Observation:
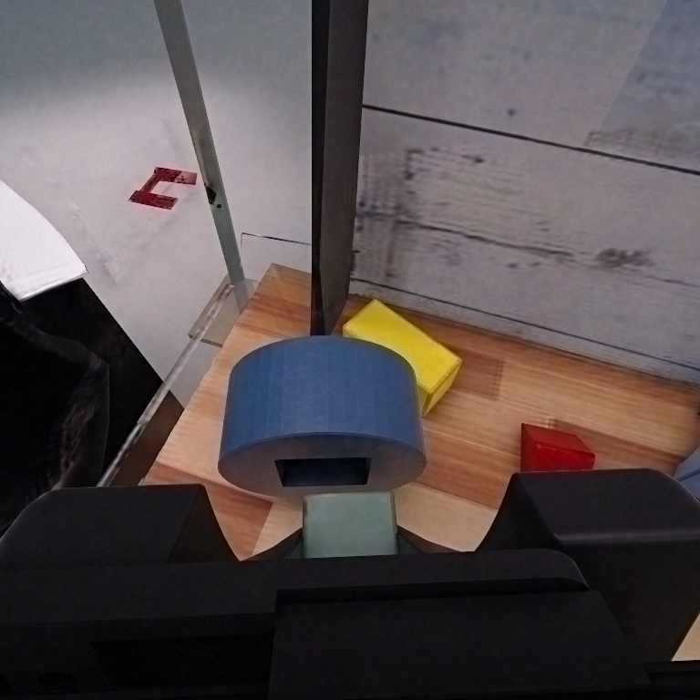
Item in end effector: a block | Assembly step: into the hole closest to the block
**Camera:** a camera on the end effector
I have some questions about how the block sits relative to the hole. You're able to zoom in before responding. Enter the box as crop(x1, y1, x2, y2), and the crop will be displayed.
crop(210, 360, 500, 650)
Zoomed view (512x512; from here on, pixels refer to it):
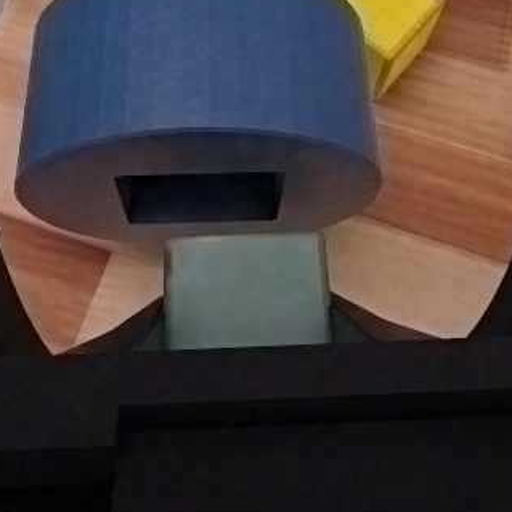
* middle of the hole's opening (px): (201, 200)
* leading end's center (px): (242, 245)
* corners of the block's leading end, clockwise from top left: (161, 235), (325, 228), (309, 254), (171, 259)
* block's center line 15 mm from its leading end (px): (245, 327)
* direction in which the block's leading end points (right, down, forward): [-0.04, -0.88, 0.47]
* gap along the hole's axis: 9.9 mm
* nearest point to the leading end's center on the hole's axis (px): (201, 249)
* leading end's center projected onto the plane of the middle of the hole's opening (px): (240, 196)

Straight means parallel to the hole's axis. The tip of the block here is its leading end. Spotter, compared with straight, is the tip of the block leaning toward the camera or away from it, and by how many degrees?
Toward the camera, 5°

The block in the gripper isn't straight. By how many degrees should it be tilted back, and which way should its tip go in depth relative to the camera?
5°, tip away from the camera

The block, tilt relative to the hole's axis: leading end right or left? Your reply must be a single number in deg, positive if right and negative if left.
0

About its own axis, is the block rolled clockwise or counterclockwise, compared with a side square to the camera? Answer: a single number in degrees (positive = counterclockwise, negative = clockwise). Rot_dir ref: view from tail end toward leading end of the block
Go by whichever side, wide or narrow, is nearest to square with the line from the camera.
-2

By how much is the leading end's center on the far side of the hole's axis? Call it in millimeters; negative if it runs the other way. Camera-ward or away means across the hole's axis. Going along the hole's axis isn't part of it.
-1.9

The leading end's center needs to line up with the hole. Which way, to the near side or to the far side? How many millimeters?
far side, 1.9 mm

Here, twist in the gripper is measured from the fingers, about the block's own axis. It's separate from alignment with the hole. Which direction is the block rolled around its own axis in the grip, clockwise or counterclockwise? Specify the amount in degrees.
clockwise, 1°
